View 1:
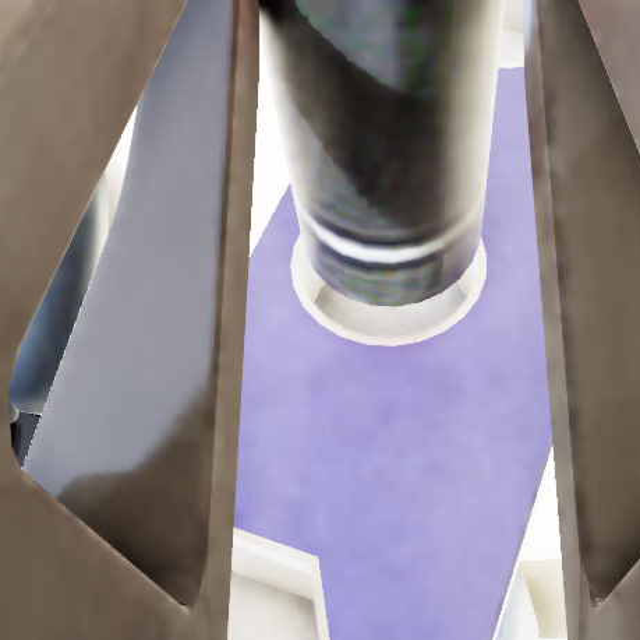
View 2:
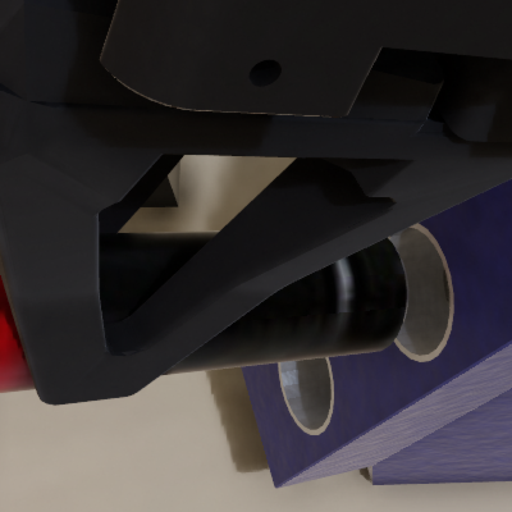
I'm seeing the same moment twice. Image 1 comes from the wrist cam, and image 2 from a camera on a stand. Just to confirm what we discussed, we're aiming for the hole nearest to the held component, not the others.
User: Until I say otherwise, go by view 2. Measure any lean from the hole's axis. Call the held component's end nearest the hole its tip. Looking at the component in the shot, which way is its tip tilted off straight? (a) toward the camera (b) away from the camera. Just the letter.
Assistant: b
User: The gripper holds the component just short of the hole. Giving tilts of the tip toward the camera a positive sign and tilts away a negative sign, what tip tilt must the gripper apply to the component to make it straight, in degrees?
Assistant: +5°
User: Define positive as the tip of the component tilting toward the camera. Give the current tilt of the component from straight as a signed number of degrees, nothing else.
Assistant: -5
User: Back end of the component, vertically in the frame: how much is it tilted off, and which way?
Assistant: 3°, up
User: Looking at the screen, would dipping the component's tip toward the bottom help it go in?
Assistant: No
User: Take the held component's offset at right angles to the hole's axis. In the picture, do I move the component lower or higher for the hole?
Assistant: Move it lower in the picture.
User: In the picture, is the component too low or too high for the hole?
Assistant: It's too high in the picture.
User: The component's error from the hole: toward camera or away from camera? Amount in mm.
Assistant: Toward camera, 0.9 mm.
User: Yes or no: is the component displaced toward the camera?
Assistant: Yes
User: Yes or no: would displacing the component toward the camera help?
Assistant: No
